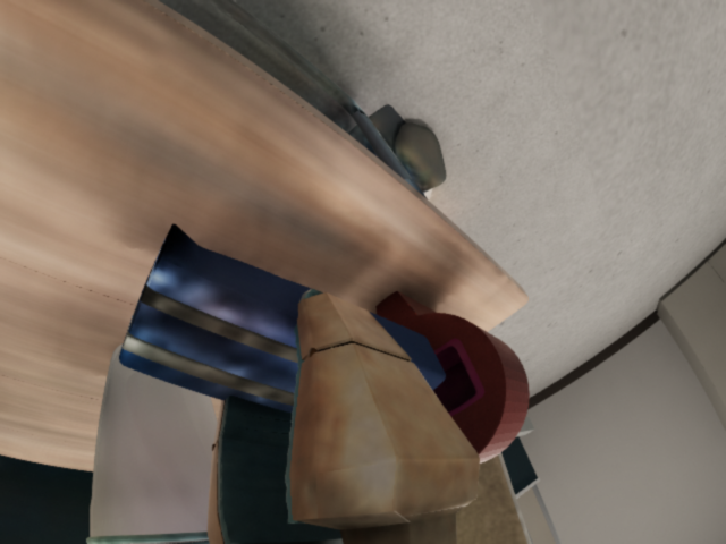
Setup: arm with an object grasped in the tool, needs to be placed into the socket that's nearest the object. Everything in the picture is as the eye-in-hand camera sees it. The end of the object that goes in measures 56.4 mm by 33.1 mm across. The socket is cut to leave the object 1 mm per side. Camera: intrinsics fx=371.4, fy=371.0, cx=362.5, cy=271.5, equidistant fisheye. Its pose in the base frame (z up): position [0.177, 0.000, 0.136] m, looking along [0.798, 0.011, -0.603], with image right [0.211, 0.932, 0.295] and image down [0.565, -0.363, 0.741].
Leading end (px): [403, 389]
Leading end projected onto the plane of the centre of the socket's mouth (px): [424, 392]
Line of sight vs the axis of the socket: 29.2°

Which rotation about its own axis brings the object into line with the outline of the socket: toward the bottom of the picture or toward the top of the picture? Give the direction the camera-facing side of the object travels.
Down

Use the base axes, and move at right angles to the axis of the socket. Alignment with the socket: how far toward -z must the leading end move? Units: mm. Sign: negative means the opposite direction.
-0.5
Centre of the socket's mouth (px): [425, 393]
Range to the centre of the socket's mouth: 22.5 cm

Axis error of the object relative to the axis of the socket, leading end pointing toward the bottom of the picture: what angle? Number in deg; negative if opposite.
5.6

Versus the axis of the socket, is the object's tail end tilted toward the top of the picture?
Yes

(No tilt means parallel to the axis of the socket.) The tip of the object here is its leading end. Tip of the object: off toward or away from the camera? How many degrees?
Toward, 13.6°

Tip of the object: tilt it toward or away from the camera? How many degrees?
Away, 13.6°

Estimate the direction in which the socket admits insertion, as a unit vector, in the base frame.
[0.89, 0.46, 0.00]
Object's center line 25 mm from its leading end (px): [368, 378]

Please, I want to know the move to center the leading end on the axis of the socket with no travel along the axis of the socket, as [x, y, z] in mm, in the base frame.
[-0.1, 0.2, 0.5]

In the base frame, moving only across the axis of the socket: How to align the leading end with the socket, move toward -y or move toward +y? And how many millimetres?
0.2 mm +y

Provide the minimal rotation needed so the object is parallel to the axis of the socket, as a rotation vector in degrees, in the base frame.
[-6, 11, -8]
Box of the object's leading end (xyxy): [365, 335, 450, 440]
